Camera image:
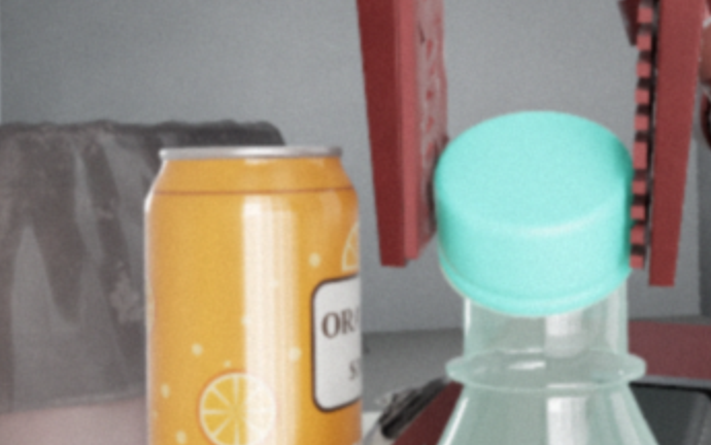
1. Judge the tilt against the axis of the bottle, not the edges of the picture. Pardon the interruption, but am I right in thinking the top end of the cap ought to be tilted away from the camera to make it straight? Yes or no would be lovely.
Yes
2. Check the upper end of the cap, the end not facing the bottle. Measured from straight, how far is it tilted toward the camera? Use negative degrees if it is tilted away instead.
37°
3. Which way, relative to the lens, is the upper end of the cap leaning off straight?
Toward the lens
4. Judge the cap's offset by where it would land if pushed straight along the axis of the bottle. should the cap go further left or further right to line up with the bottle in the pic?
further right
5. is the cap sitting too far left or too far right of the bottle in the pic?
too far left
